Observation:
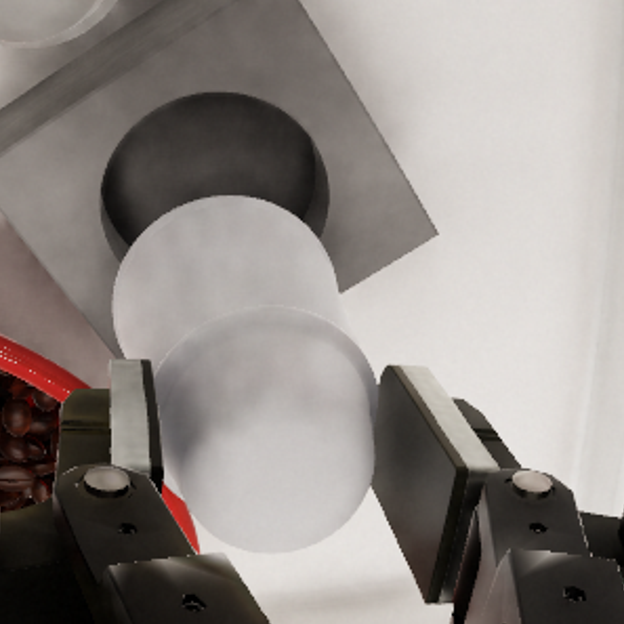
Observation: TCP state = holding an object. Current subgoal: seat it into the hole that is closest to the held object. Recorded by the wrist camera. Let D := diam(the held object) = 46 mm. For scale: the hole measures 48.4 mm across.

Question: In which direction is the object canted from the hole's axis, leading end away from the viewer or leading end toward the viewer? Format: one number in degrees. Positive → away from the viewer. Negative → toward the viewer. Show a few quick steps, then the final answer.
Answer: Leading end at (225, 303)
50 mm back along its center line: (263, 419)
If it were straight, that would be at (255, 442)
The difference has a component of 20.3 px toward the viewer
At about 5.04 px/mm, that's 20.3 / 5.04 = 4.0 mm
Its tail end leans asin(4.0 / 50) = 5° that way, so its leading end points away from the viewer
Answer: 5

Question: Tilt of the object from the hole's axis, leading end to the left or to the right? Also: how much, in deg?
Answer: left, 2°

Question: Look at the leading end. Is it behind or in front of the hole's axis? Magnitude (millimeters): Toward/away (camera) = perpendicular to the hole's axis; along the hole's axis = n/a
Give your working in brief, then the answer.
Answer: Leading end at (225, 303), hole at (215, 203)
Gap along the axis ≈ 13.7 mm
Pushed straight in, it lands at (218, 274)
Its miss has a component of 69.5 px away from the viewer
Scale that way ≈ 4.3 px/mm
Offset = 69.5 / 4.3 = 16.2 mm
Answer: behind, 16.2 mm

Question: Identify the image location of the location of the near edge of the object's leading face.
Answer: (199, 198)

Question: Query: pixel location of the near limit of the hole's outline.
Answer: (188, 95)

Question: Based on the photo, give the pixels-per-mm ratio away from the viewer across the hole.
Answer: 4.4

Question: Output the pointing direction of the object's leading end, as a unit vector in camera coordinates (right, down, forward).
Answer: [-0.01, -0.35, 0.94]
